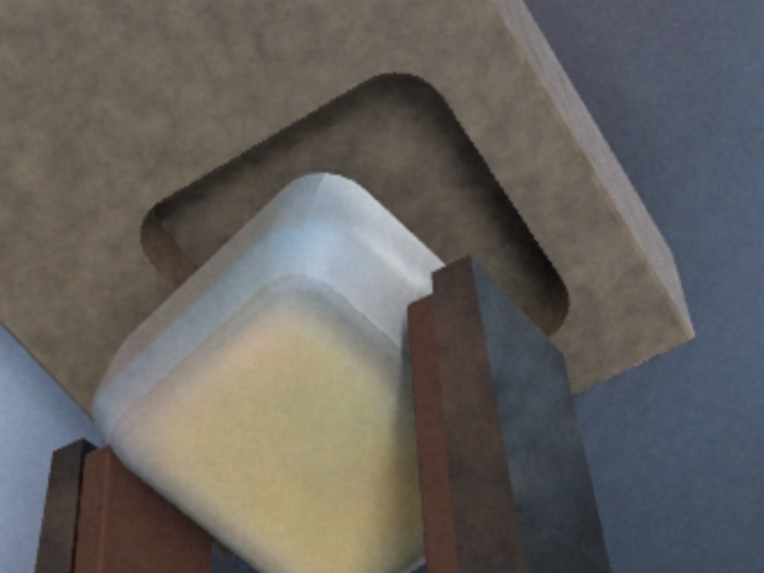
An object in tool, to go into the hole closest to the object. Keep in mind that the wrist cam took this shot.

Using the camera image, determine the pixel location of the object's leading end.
(339, 375)
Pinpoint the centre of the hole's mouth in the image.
(358, 273)
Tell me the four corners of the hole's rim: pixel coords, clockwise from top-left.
(117, 224), (413, 52), (588, 320), (313, 454)
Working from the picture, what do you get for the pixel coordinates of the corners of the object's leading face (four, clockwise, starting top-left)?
(99, 358), (326, 146), (589, 392), (349, 563)
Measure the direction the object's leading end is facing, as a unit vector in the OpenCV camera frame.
[0.14, -0.57, 0.81]
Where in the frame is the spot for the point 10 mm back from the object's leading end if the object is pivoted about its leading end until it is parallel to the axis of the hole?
(335, 440)
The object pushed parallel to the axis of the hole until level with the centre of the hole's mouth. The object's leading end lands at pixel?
(344, 288)
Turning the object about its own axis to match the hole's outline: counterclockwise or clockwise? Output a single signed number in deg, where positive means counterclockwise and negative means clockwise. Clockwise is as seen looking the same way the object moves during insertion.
-14.5
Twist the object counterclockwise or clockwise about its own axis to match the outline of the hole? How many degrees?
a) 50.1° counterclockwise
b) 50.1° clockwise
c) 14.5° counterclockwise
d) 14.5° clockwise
d
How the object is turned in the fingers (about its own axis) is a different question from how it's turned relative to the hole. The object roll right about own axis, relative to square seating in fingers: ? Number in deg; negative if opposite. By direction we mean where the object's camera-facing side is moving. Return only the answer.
-14.0
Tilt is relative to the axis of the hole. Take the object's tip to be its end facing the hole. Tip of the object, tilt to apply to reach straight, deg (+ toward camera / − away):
1.7°
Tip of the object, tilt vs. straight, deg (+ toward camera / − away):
-1.7°
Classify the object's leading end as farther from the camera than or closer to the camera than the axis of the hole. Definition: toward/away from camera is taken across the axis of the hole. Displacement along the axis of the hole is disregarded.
farther
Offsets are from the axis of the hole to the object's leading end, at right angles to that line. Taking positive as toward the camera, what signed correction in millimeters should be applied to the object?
+2 mm
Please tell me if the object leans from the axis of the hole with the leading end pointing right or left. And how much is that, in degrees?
right, 8.3°
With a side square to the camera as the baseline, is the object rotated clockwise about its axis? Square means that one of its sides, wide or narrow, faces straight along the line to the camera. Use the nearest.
yes
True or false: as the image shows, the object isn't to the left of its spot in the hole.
False
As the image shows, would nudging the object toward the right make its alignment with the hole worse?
No
